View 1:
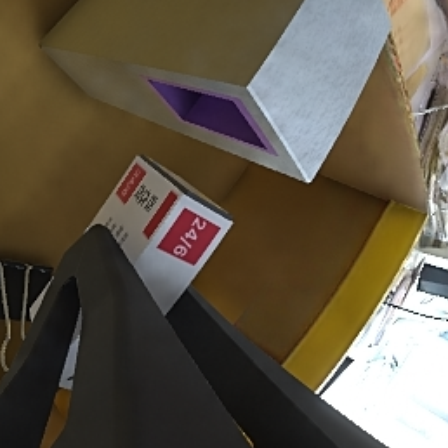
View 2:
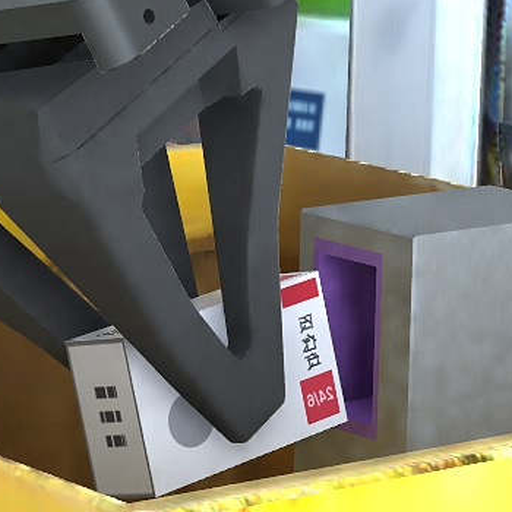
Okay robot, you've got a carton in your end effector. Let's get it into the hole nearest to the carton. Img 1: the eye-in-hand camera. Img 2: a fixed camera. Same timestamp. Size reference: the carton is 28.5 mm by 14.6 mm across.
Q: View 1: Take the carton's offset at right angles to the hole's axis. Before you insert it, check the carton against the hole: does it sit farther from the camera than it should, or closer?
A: Farther
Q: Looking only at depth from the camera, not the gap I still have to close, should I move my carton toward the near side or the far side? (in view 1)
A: Toward the near side.
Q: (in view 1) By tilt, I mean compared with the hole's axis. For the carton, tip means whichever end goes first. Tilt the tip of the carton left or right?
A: Right
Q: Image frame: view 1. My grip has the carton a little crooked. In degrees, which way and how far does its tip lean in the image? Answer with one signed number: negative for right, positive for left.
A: 4°
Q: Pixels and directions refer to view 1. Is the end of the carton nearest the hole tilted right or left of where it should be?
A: left
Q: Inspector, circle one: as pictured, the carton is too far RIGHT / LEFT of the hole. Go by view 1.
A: Right
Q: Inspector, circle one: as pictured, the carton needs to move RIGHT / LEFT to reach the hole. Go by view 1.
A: Left
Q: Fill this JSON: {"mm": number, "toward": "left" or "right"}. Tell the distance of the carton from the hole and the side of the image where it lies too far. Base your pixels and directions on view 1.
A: {"mm": 6.1, "toward": "right"}
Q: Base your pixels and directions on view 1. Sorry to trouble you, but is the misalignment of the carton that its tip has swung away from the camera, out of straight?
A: No
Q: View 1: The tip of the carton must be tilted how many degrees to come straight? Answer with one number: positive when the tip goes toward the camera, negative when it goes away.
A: -10°
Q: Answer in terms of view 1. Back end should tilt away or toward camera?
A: toward
